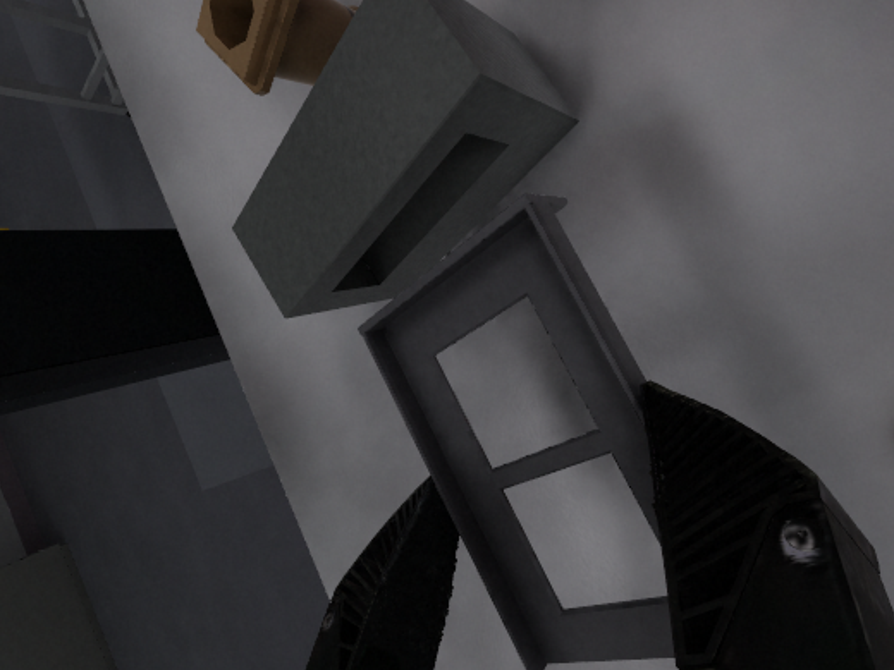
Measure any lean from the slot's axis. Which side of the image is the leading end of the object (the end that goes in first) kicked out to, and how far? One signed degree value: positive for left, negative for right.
-6°
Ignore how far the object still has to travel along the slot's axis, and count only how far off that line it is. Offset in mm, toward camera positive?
14.3 mm
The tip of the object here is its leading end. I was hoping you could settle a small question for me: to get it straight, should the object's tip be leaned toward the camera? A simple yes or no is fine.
No
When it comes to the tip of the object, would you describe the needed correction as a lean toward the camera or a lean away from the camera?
Away
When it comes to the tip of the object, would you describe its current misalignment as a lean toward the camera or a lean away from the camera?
Toward
